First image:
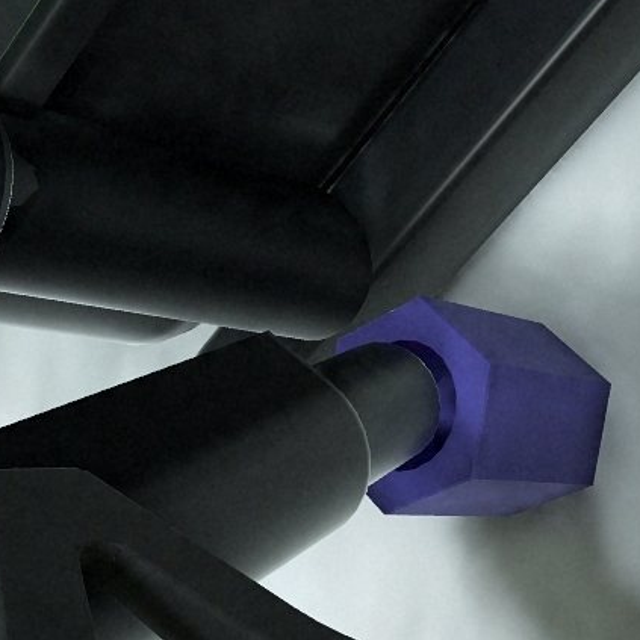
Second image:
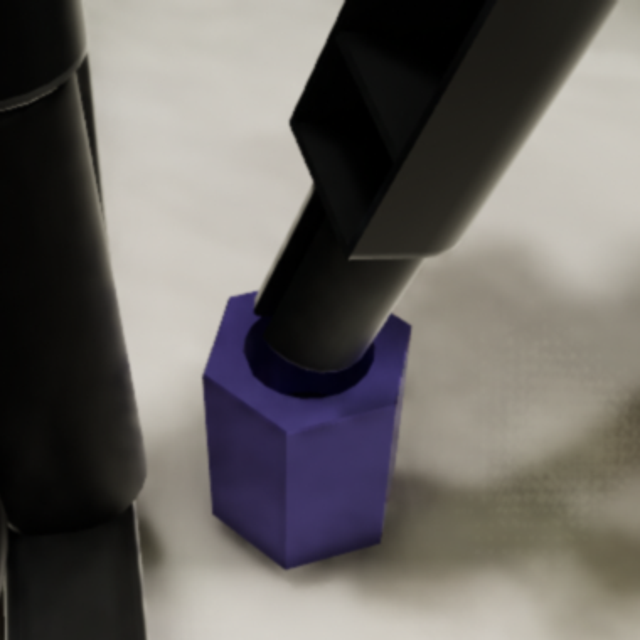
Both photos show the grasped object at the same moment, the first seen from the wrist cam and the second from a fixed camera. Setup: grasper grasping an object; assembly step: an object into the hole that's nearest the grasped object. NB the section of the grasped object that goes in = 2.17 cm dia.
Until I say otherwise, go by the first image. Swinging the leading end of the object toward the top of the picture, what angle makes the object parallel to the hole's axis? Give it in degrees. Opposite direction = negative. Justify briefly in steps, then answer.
Leading end at [386, 400]
50 mm back along its center line: [233, 481]
If it were straight, that would be at [183, 375]
The difference has a component of 97.9 px toward the bottom of the picture
At about 6.87 px/mm, that's 97.9 / 6.87 = 14.3 mm
Its rear end leans asin(14.3 / 50) = 17° that way, so its leading end points toward the top of the picture
Answer: -17
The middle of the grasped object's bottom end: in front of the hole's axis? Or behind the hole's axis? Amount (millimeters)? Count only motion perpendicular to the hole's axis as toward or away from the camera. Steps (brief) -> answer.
The first image: leading end at [386, 400], hole at [400, 405]
The second image: leading end at [309, 326], hole at [309, 348]
Let g be the gap along the axis, d the offset away from the first image's camera, and s the offset downward in the first image
s ≈ -0.5 mm
In the first image it looks 2.5 mm out along the axis: 0.59 g + 0.81 d = 2.5
In the second image it looks 3.9 mm out along the axis: 0.68 g - 0.59 d - 0.44 s = 3.9
Solving: g = 5.0 mm, d = -0.5 mm
Answer: in front, 0.5 mm
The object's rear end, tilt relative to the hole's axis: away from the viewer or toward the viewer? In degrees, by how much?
toward, 12°
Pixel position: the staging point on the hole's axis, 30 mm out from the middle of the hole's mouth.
[291, 392]
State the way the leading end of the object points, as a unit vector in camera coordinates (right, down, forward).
[0.53, -0.25, 0.81]
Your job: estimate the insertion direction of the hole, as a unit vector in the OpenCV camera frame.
[0.68, 0.06, 0.73]
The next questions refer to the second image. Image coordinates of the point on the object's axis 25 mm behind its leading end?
[364, 229]
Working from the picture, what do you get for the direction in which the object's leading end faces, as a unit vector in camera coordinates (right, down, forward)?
[-0.36, 0.58, 0.73]
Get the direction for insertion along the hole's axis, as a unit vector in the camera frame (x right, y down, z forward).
[-0.01, 0.64, 0.77]
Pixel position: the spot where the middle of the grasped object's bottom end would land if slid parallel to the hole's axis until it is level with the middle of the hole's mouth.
[308, 345]
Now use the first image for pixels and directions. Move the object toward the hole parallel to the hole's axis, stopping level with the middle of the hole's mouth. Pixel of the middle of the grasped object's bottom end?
[403, 402]
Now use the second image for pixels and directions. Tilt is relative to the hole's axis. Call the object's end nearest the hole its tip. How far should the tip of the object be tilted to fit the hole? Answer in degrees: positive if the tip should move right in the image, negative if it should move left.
+20°
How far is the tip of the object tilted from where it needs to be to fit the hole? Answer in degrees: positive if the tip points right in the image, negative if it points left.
-20°
